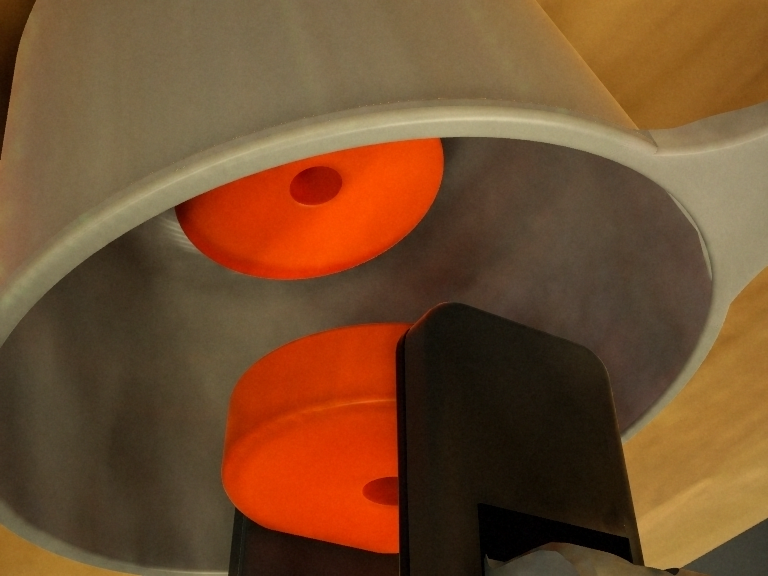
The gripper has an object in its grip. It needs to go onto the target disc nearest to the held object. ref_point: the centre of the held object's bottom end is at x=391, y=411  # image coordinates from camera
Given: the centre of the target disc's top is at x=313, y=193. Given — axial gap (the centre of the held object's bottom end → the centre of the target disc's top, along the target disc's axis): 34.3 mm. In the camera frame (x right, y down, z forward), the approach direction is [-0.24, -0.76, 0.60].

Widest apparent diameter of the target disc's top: 276 px
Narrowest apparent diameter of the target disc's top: 193 px
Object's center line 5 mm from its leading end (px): x=391, y=449
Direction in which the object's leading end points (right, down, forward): [0.00, -0.79, 0.62]

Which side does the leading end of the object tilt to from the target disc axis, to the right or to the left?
Right

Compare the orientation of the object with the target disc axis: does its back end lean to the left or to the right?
Left

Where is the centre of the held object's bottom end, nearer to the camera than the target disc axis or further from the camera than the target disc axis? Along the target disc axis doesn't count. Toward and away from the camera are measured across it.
Further
